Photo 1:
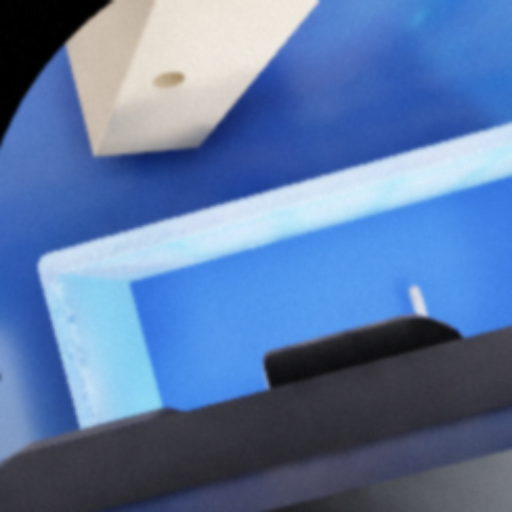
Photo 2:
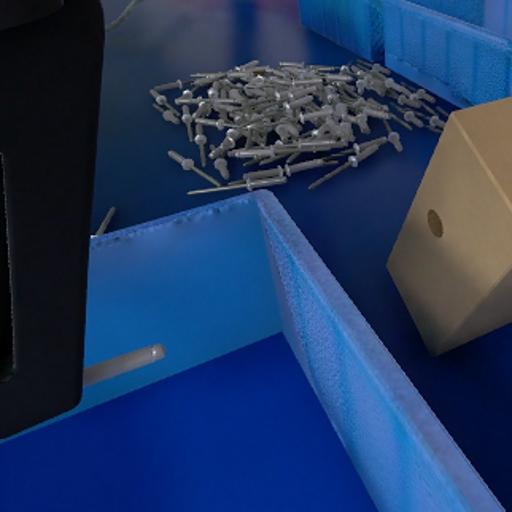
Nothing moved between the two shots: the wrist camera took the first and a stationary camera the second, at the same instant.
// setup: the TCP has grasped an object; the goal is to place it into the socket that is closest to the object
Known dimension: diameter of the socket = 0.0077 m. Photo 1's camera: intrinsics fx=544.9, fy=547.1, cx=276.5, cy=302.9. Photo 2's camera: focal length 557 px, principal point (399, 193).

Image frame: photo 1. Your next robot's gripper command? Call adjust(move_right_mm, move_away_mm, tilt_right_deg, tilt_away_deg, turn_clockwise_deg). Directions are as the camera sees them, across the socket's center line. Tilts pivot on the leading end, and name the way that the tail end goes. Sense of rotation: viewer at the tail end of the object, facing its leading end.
adjust(-6.3, -2.3, 0, 1, 0)
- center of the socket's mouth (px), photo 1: (168, 80)
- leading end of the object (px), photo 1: (267, 359)
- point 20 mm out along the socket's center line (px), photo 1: (190, 165)
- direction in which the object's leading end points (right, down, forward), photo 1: [-0.24, -0.97, 0.03]
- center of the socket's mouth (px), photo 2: (435, 223)
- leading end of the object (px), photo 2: (165, 348)
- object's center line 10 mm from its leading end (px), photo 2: (111, 367)
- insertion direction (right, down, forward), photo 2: [0.88, -0.28, 0.39]
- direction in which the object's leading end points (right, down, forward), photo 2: [0.88, -0.26, 0.40]
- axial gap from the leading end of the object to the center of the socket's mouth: 67.1 mm
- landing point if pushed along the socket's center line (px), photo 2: (447, 245)
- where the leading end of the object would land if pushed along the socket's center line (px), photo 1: (196, 78)

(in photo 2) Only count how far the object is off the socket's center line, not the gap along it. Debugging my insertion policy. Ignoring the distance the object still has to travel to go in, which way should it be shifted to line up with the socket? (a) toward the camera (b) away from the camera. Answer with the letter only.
b

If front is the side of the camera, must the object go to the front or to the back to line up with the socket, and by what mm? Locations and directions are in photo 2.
To the back, 2.8 mm.
